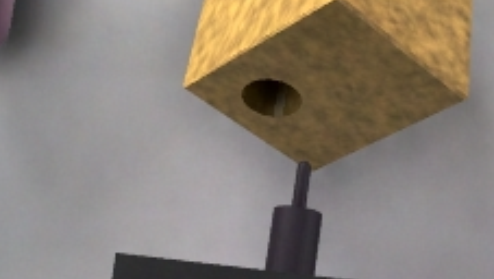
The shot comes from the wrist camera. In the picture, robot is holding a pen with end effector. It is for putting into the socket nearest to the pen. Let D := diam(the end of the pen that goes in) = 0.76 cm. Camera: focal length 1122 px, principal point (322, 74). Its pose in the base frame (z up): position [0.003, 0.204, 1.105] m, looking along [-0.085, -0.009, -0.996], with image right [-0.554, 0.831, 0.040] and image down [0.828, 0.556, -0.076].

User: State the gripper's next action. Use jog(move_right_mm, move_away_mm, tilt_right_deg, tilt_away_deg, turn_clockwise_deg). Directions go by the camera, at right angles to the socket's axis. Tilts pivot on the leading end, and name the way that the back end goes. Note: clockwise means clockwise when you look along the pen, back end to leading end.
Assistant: jog(-6.9, -0.4, -1, -19, 0)
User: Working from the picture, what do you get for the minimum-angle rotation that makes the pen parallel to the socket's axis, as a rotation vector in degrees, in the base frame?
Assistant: [8, -17, -1]
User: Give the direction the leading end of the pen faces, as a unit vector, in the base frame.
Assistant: [-0.87, -0.41, -0.27]
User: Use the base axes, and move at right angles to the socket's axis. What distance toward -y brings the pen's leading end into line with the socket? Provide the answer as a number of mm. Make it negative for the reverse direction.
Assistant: 6
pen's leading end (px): (305, 160)
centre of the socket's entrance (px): (271, 98)
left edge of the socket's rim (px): (241, 93)
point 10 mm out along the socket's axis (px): (262, 148)
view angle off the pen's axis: 74.3°
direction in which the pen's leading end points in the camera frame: [0.13, -0.93, 0.35]
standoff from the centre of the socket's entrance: 11 mm
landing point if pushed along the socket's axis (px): (313, 106)
